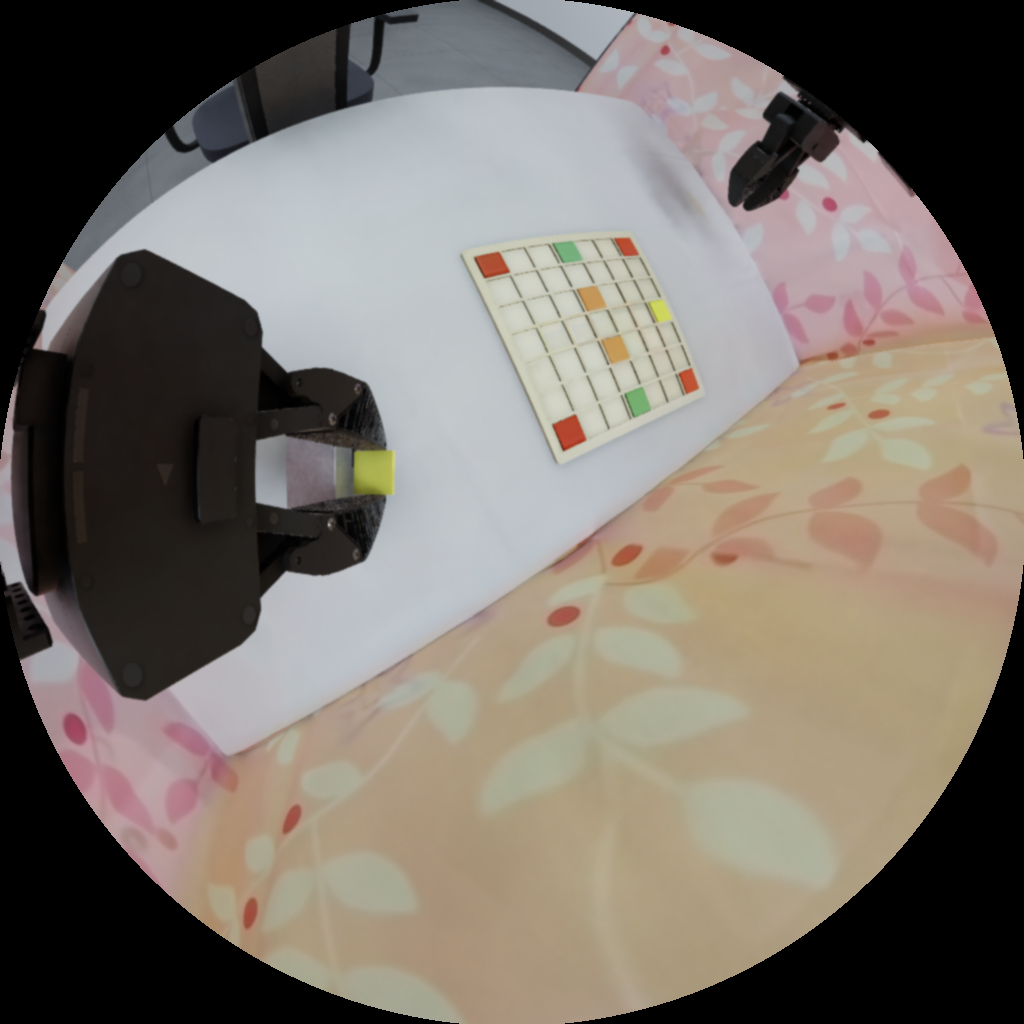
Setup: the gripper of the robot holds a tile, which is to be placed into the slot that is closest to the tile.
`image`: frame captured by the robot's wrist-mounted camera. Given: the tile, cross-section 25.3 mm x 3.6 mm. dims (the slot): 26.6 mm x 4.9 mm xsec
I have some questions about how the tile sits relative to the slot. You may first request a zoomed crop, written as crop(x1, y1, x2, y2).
crop(280, 410, 440, 570)
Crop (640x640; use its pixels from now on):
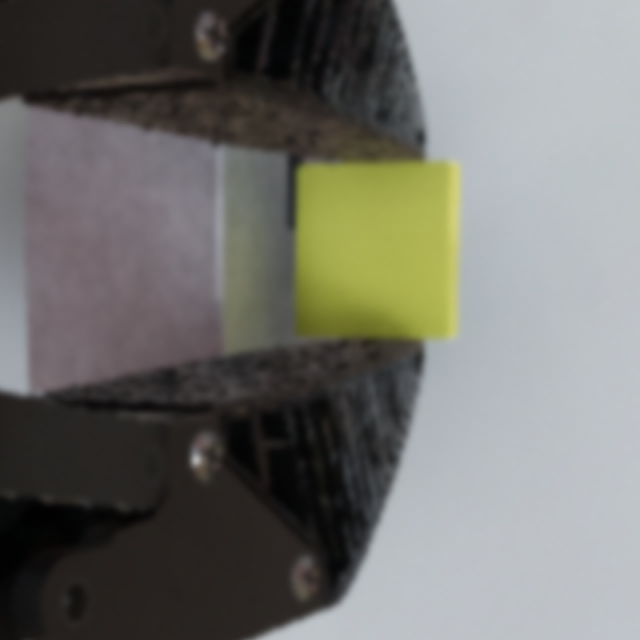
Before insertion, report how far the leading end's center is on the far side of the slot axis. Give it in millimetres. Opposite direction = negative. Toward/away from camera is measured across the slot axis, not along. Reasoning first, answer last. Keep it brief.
Leading end at (301, 251), slot at (295, 143)
Gap along the axis ≈ 4.0 mm
Pushed straight in, it lands at (278, 251)
Its miss has a component of 19.3 px to the near side
Scale that way ≈ 3.15 px/mm
Offset = 19.3 / 3.15 = 6.1 mm
So: -6.1
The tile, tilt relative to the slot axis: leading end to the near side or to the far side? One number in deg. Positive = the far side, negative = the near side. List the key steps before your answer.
If it were straight, the tile would be seen about 61° from end-on
It's seen about 60° from end-on
Its tail end leans 61 - 60 = 1° to the near side, so its leading end points to the far side
So: 1
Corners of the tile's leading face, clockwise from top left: (297, 165), (309, 166), (306, 335), (295, 336)
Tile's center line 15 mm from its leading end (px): (389, 250)
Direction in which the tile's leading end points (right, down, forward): [-1.00, -0.03, 0.08]
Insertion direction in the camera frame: [-1.00, -0.01, 0.06]
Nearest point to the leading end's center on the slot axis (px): (318, 141)
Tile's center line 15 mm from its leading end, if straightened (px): (390, 248)
